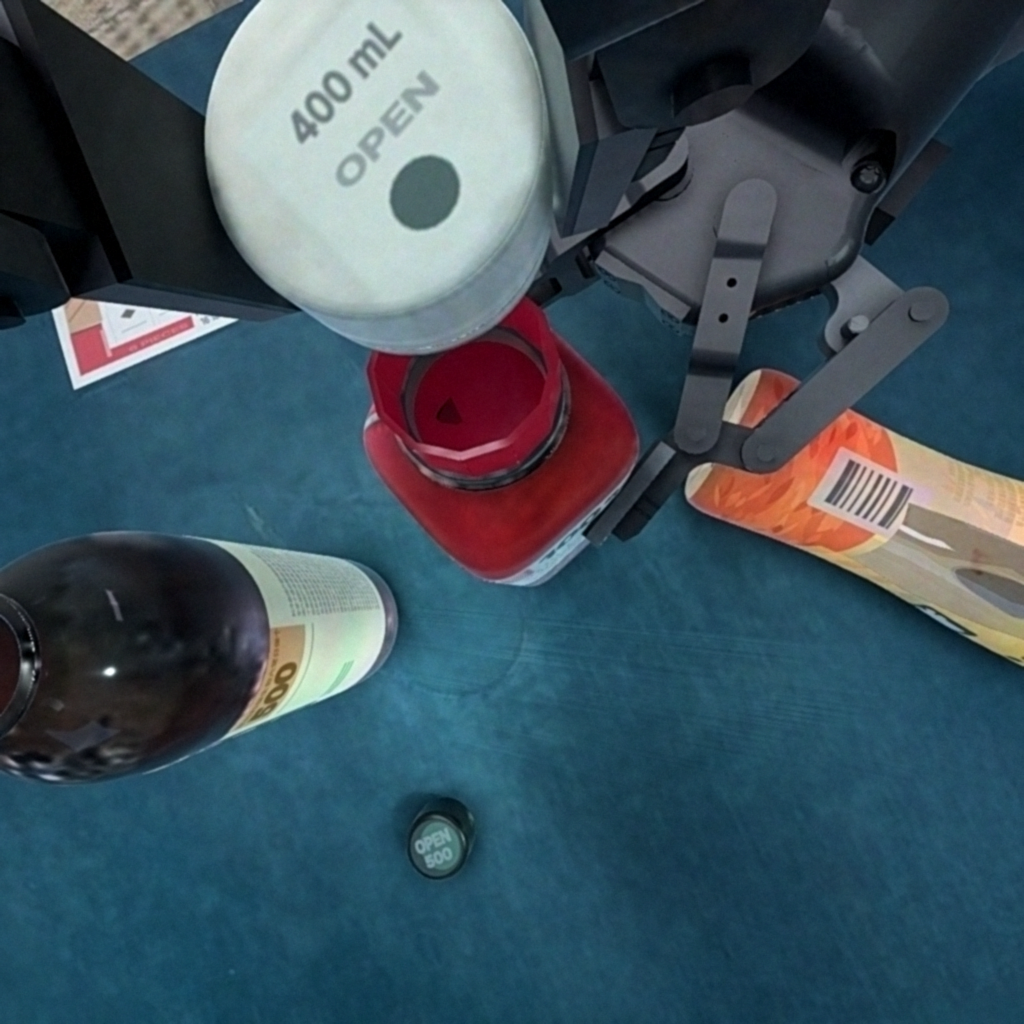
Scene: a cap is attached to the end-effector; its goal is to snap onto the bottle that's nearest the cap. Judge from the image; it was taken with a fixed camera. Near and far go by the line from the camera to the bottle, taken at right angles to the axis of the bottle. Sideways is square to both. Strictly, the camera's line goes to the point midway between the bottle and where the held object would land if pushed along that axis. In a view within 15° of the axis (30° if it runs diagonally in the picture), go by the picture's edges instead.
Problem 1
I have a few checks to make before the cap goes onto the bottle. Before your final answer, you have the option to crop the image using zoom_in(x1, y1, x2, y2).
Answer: zoom_in(240, 0, 810, 570)
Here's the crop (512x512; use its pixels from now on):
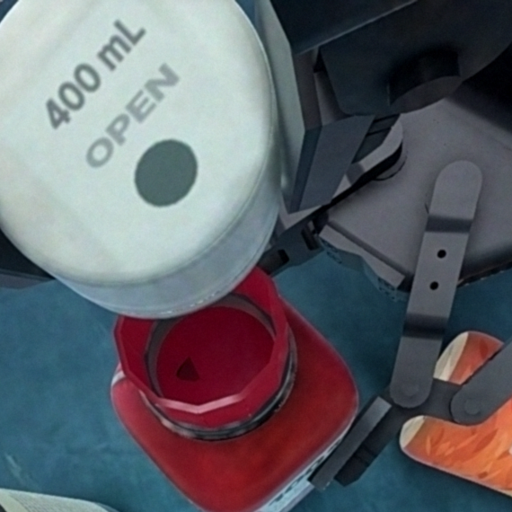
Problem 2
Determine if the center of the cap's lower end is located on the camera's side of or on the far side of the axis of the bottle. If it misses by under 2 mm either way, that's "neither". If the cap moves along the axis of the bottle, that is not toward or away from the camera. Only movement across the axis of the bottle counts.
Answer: Far side
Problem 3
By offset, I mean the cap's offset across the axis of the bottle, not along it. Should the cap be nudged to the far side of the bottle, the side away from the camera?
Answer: No
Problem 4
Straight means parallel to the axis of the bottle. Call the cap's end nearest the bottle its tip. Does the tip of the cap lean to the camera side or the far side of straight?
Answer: It leans to the far side, by 11°.
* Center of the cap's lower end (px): [156, 192]
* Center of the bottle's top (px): [198, 327]
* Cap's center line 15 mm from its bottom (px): [121, 133]
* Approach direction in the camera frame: [0.12, 0.14, 0.98]
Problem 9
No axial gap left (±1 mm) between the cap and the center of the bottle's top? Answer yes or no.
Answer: No
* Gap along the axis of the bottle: 19.8 mm
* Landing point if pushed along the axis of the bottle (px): [185, 261]
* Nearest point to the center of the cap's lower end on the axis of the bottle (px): [171, 273]
